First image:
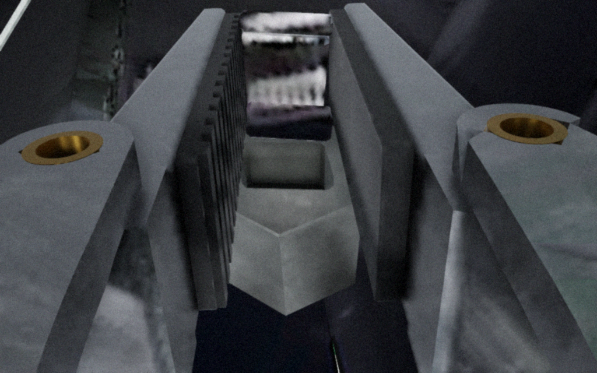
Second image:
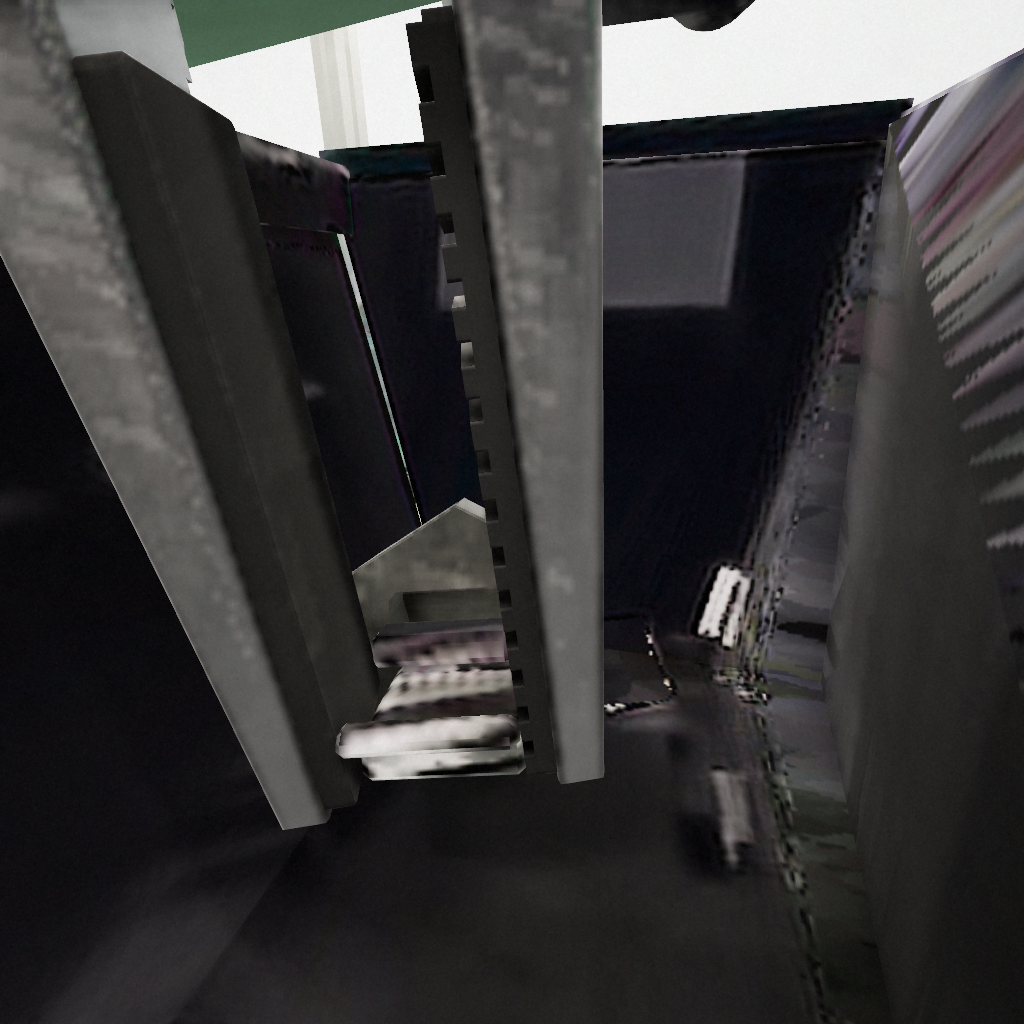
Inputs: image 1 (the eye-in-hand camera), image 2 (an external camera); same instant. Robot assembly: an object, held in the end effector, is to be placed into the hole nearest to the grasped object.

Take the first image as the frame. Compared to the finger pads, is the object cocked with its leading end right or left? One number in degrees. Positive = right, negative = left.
-3
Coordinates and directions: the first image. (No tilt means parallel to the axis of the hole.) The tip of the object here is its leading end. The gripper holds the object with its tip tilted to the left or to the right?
The tip is tilted to the left.
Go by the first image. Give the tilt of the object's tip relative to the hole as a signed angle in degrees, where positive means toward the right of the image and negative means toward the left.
-4°
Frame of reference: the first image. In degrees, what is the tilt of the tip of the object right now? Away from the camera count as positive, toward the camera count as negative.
-2°
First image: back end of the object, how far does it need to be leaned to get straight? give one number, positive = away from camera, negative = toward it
-2°
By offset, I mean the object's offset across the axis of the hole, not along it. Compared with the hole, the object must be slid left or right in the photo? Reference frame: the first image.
Left
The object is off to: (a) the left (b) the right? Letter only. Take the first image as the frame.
b
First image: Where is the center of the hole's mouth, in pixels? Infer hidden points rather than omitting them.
[285, 164]
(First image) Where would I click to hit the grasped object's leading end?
[286, 126]
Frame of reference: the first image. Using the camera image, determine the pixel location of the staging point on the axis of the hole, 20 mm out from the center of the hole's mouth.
[282, 99]
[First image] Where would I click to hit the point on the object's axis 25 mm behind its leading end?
[289, 25]
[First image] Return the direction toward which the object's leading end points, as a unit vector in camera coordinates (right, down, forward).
[-0.04, 0.69, 0.72]
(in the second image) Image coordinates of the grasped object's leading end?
[454, 658]
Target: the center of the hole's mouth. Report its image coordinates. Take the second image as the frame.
[463, 635]
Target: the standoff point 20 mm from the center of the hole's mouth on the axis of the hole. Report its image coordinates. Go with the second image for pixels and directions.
[456, 676]
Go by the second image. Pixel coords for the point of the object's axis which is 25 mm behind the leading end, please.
[426, 744]
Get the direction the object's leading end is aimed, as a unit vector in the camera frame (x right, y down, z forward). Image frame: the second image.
[0.02, -0.10, 0.99]
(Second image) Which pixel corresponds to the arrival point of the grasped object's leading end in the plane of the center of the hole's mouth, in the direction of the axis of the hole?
[459, 635]
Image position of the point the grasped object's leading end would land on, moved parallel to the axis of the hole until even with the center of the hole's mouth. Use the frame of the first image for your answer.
[288, 165]
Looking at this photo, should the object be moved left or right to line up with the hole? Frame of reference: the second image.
It should be moved right.
